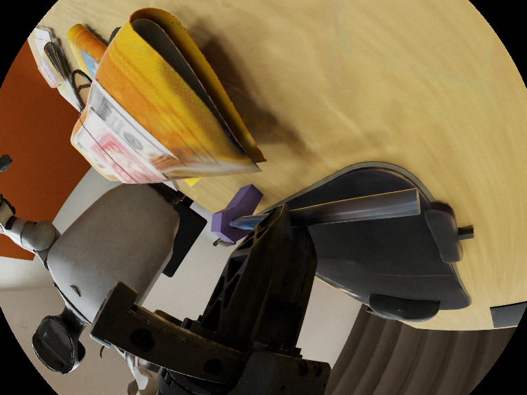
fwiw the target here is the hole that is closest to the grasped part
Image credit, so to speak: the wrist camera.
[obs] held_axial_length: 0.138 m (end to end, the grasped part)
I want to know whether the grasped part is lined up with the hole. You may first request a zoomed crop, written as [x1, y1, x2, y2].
[190, 170, 290, 270]
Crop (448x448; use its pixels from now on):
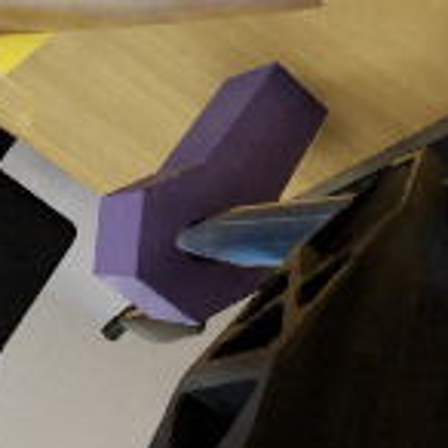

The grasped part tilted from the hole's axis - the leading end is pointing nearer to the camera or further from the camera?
nearer

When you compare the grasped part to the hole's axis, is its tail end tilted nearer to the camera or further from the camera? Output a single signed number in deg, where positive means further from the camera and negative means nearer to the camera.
2

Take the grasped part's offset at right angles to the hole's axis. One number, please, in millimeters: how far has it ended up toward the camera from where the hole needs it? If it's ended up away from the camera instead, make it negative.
+4.9 mm

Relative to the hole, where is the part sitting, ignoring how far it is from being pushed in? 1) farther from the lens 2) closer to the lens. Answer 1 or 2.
2
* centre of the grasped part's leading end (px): [185, 240]
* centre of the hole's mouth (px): [204, 242]
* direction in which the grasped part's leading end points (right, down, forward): [-0.61, 0.16, 0.78]
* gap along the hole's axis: 1.6 mm
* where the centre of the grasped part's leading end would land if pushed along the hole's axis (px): [181, 240]
